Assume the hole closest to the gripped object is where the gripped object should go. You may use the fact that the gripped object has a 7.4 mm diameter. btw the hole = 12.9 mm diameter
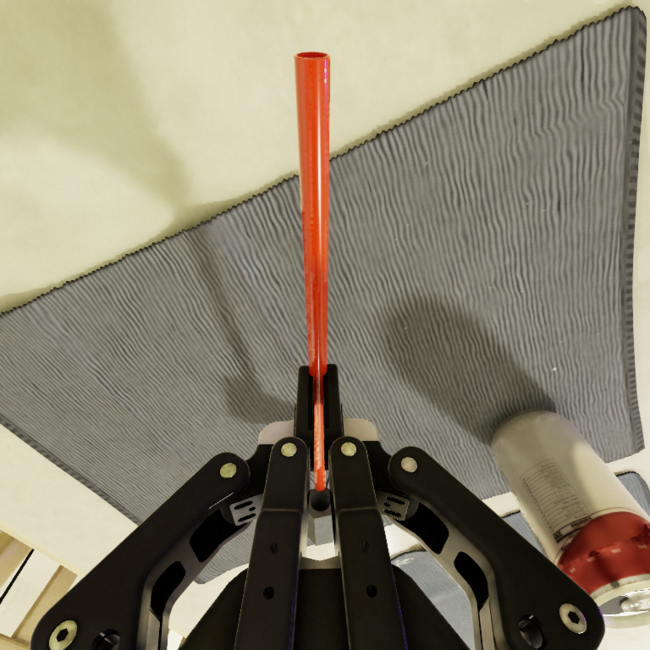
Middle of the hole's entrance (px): [320, 501]
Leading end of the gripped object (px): [320, 485]
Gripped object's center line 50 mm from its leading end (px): [319, 451]
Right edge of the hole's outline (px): [330, 501]
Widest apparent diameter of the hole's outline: 20 px
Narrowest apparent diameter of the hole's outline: 19 px
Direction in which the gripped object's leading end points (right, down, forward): [0.00, 0.70, 0.72]
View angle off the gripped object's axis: 20°
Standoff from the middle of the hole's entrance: 3 mm
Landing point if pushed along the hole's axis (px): [320, 488]
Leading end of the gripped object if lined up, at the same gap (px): [320, 498]
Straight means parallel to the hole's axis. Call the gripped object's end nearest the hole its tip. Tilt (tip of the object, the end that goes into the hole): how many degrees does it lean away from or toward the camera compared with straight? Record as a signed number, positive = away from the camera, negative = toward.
15°
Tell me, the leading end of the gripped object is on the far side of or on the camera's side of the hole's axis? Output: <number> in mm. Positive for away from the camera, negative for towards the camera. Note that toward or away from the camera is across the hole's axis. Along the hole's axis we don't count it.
9
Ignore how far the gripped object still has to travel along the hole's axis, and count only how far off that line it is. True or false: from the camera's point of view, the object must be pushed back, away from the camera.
False
